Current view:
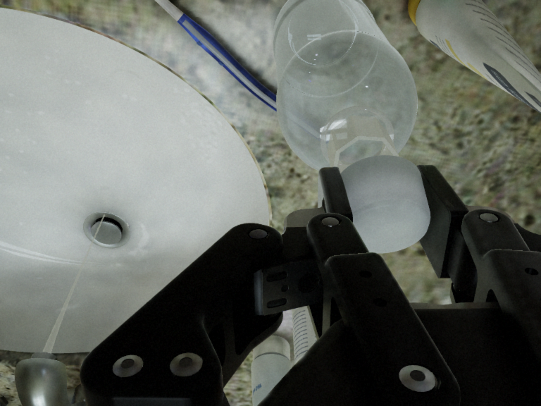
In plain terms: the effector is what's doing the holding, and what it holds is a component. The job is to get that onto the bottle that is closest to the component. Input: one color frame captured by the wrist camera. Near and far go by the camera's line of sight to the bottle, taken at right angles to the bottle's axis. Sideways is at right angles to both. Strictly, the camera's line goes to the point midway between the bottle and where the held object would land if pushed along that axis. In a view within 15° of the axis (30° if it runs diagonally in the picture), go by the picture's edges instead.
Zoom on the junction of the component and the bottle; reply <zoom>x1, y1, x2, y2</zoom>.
<zoom>300, 110, 460, 270</zoom>
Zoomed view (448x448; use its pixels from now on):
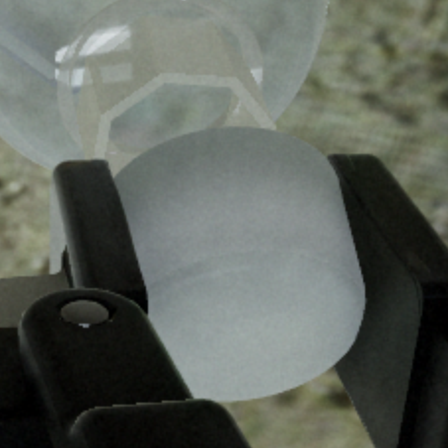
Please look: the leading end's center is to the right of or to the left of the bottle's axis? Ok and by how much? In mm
1.8 mm right
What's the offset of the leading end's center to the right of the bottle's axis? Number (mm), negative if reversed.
1.8
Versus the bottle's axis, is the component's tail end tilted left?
Yes
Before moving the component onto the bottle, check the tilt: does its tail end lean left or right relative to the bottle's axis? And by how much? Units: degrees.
5 degrees left
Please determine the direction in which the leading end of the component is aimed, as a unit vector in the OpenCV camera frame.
[0.00, -0.77, 0.64]
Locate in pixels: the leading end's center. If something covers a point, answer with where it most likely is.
(216, 210)
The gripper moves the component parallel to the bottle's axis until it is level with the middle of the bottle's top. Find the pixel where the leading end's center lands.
(201, 167)
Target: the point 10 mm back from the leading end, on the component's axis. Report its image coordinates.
(228, 275)
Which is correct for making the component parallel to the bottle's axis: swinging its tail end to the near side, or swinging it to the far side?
Near side
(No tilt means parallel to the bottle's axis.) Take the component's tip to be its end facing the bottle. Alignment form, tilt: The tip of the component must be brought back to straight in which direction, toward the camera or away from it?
The tip must be brought back 14° away from the camera.
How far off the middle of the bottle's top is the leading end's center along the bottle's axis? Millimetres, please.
10.0 mm
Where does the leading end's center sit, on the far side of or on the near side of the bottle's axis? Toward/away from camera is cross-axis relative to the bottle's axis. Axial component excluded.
Far side
